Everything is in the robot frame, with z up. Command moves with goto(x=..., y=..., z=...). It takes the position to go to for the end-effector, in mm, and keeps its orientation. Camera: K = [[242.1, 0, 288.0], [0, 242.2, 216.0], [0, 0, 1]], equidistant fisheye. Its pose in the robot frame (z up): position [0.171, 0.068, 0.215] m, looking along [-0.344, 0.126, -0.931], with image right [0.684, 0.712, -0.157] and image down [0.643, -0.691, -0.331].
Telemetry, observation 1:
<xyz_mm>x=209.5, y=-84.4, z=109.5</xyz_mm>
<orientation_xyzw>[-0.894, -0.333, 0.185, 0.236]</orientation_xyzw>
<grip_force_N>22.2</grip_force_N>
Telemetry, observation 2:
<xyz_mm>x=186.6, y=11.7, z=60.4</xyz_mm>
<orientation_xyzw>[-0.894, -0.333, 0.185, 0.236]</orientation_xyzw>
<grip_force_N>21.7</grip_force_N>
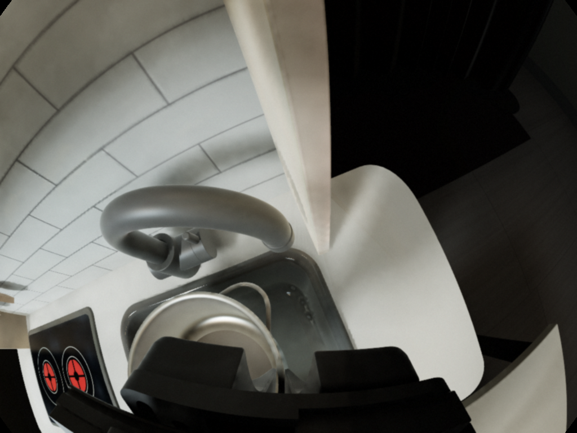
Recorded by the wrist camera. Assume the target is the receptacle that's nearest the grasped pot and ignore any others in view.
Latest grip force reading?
21.7 N
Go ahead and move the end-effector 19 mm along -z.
goto(x=186.6, y=11.7, z=41.4)
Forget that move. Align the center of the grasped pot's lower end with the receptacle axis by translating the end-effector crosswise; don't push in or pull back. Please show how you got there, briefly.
Now at x=186.6, y=11.7, z=60.4
Move by x=-8.6, y=-12.5, z=0.0
x: 186.6 - 8.6 = 178.0
y: 11.7 - 12.5 = -0.8
z: 60.4 + 0.0 = 60.4
=> goto(x=178.0, y=-0.8, z=60.4)
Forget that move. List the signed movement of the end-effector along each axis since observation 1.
x=-22.9, y=96.1, z=-49.1
